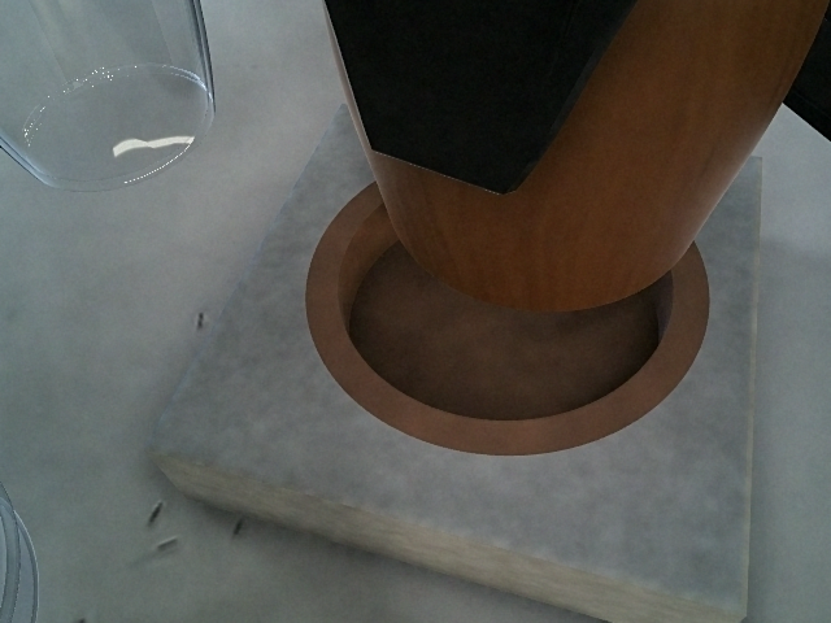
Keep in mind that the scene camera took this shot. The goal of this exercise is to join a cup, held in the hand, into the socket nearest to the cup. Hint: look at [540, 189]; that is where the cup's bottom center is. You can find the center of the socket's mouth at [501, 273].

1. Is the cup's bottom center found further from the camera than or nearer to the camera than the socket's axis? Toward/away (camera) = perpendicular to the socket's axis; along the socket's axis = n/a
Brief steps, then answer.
Bottom at [540, 189], socket at [501, 273]
Gap along the axis ≈ 14.5 mm
Pushed straight in, it lands at [536, 236]
Its miss has a component of 38.5 px further from the camera
Scale that way ≈ 3.34 px/mm
Offset = 38.5 / 3.34 = 11.5 mm
Final answer: further
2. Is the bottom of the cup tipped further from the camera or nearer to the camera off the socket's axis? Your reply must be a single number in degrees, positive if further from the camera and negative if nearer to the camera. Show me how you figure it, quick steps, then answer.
If it were straight, the cup would be seen about 47° from end-on
It's seen about 45° from end-on
Its top leans 47 - 45 = 2° nearer to the camera, so its bottom points further from the camera
Final answer: 2
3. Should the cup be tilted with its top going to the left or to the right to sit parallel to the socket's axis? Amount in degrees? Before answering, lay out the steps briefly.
Bottom at [540, 189]
10 mm back along its center line: [543, 154]
If it were straight, that would be at [542, 153]
The difference has a component of 0.8 px to the right
At about 5.04 px/mm, that's 0.8 / 5.04 = 0.2 mm
Its top leans asin(0.2 / 10) = 1° that way, so its bottom points to the left
Final answer: 1° left
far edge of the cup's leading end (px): [543, 92]
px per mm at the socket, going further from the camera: 3.5
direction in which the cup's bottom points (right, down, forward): [0.07, 0.58, 0.81]
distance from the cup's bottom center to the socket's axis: 13.7 mm
